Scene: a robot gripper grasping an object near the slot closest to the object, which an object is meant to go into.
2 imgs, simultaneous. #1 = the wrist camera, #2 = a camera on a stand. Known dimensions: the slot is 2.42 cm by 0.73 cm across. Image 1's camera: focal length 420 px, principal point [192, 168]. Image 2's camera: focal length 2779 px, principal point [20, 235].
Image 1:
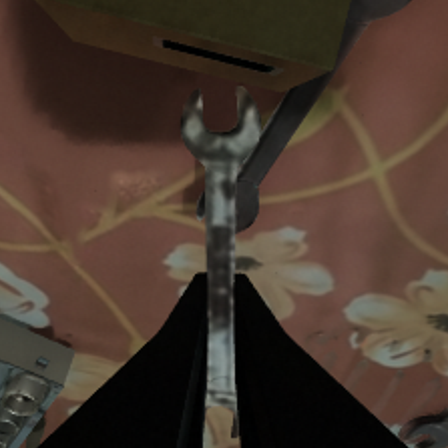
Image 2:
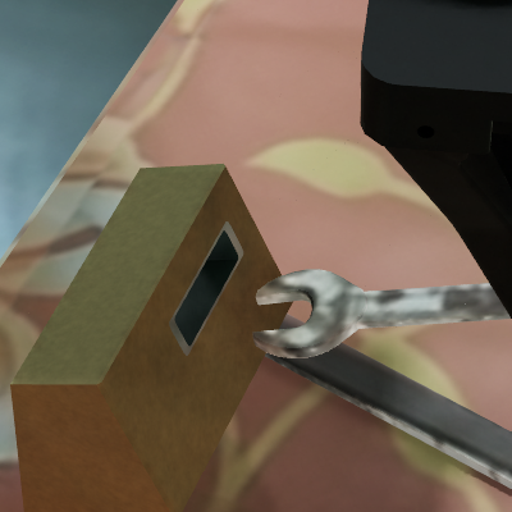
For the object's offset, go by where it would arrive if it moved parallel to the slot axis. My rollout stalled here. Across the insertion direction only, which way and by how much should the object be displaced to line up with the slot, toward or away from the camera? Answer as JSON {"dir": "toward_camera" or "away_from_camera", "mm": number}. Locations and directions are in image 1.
{"dir": "toward_camera", "mm": 10.6}
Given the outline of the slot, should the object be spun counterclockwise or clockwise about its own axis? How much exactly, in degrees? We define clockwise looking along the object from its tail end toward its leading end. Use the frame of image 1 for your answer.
Clockwise, 6.6 deg
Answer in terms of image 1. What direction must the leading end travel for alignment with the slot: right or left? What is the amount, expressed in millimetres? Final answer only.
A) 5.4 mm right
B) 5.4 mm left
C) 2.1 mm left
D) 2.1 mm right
C
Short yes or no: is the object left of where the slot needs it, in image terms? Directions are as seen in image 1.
No
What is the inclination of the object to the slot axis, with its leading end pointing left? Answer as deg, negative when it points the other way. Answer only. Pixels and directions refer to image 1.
13.2
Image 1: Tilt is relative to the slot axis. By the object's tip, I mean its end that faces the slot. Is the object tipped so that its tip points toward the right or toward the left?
Its tip points toward the left.
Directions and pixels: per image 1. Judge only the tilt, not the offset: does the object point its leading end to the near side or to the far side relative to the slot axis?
Near side
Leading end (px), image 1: [220, 86]
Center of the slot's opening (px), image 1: [217, 57]
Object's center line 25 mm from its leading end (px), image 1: [219, 186]
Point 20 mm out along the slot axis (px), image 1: [196, 148]
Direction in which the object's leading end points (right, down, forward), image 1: [-0.01, -0.97, -0.23]
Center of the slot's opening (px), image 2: [207, 287]
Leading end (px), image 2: [254, 316]
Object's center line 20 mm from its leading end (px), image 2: [360, 310]
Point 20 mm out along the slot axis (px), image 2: [300, 285]
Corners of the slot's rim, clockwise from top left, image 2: [224, 228], [239, 257], [189, 348], [173, 319]
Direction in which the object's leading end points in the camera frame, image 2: [-0.94, 0.07, 0.33]
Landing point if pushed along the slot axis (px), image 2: [235, 317]
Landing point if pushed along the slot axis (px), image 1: [224, 68]
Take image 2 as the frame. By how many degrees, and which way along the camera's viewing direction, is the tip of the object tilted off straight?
17.2° toward the camera
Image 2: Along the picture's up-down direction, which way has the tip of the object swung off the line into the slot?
Downward
